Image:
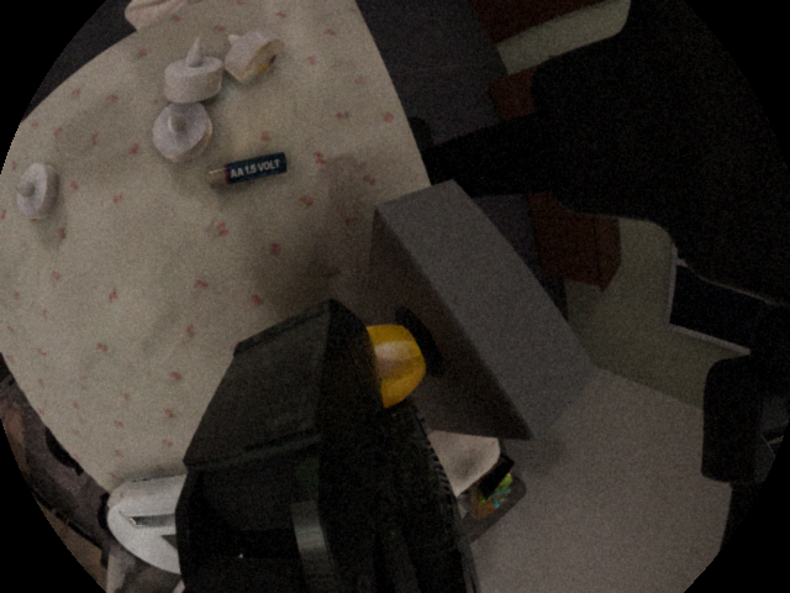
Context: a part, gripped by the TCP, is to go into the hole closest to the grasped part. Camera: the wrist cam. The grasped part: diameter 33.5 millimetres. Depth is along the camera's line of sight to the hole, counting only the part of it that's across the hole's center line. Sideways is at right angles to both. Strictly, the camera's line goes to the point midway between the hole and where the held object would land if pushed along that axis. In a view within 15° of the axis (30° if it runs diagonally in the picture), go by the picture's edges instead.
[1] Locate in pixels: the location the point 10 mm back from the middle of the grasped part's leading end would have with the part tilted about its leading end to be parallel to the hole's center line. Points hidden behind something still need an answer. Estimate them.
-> (398, 360)
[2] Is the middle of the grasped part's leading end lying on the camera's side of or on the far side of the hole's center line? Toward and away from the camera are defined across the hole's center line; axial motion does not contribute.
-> Camera's side
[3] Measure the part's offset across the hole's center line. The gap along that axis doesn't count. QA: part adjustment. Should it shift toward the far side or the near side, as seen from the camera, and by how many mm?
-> Far side, 10 mm
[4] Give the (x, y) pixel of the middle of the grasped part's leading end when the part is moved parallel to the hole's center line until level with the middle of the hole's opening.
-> (426, 342)
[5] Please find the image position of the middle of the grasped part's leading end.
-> (418, 347)
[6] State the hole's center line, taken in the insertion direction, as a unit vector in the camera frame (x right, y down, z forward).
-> [0.83, -0.44, 0.33]
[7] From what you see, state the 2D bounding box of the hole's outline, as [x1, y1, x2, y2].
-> [394, 305, 444, 378]
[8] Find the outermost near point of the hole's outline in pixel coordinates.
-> (430, 334)
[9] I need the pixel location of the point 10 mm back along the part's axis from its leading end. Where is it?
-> (396, 358)
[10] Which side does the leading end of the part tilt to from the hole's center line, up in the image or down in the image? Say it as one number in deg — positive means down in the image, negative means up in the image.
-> 6
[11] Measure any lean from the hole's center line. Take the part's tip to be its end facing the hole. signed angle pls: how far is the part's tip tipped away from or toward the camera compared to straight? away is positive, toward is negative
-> -18°
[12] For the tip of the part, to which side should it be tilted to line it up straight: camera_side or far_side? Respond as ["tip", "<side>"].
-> ["tip", "far_side"]
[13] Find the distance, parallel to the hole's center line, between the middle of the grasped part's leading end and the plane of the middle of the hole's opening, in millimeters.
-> 4 mm
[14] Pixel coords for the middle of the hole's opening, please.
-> (417, 343)
